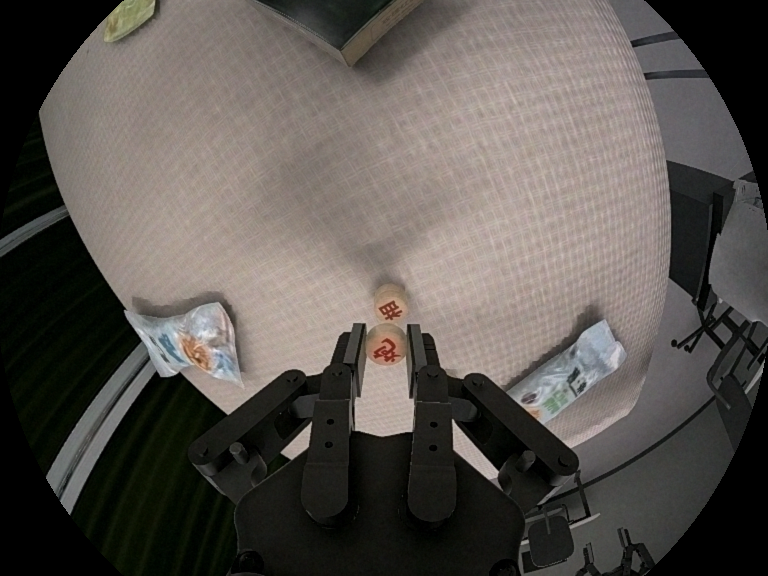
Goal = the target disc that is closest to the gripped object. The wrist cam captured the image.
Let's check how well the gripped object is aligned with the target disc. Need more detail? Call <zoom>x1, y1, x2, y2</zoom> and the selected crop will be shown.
<zoom>300, 270, 420, 390</zoom>
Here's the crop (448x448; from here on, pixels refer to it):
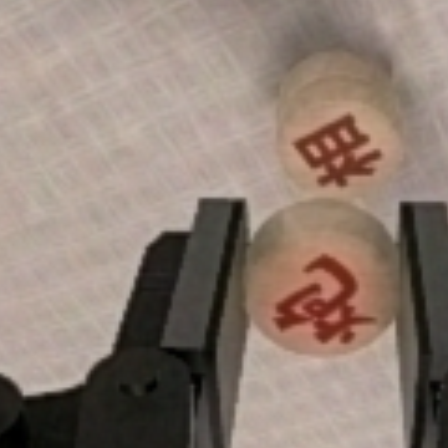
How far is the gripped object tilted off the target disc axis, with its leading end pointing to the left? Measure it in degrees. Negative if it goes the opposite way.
1
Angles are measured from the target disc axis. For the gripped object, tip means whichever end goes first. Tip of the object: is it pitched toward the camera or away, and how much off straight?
Away, 7°
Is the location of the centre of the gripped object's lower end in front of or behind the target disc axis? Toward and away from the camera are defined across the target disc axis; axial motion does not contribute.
In front
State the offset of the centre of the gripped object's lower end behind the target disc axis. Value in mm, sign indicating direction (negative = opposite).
-5.0
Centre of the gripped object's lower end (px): x=323, y=259
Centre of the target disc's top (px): x=339, y=155
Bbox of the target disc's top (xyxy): [278, 103, 401, 204]
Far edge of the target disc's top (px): x=336, y=204
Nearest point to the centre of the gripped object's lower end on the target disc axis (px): x=332, y=283
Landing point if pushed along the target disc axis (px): x=332, y=132
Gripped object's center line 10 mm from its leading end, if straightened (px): x=319, y=303
